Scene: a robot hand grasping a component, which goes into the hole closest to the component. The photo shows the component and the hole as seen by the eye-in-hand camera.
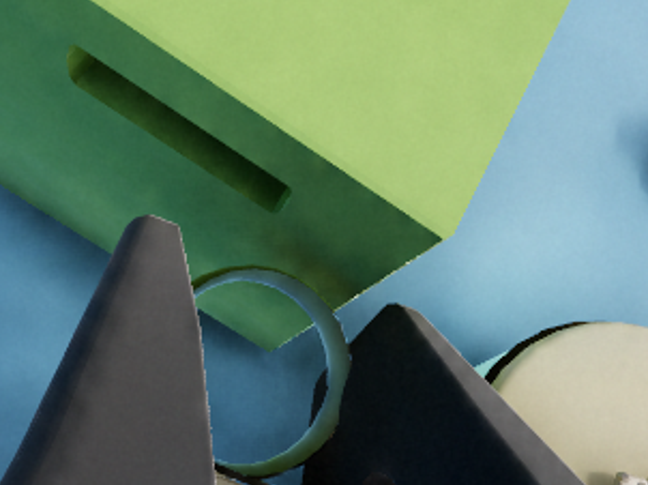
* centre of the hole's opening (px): (179, 134)
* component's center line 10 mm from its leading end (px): (249, 372)
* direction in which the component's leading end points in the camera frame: [0.37, -0.91, 0.22]
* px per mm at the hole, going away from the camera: 6.0
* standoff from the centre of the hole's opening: 1.3 mm
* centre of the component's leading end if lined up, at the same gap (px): (171, 147)
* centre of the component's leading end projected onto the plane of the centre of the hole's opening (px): (295, 264)
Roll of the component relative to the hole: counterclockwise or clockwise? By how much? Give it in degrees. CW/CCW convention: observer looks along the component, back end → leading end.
8 deg clockwise
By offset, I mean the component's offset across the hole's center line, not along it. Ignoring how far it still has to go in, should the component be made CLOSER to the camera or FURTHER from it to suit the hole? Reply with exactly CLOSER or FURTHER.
CLOSER
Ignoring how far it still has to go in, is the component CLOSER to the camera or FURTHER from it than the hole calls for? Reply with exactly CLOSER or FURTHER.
FURTHER
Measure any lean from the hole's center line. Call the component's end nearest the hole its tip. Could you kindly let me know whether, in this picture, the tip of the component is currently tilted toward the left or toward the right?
The tip is tilted toward the left.
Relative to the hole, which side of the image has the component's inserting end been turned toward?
Left
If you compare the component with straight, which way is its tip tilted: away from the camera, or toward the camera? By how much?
Toward the camera, 5 degrees
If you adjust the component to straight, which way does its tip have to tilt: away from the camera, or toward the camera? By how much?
Away from the camera, 5 degrees
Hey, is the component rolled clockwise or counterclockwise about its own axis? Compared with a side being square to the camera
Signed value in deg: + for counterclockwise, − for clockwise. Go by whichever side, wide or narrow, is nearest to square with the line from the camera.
-17
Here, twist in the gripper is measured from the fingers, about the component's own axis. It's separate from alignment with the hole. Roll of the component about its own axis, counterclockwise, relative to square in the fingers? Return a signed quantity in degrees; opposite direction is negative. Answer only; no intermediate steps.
3
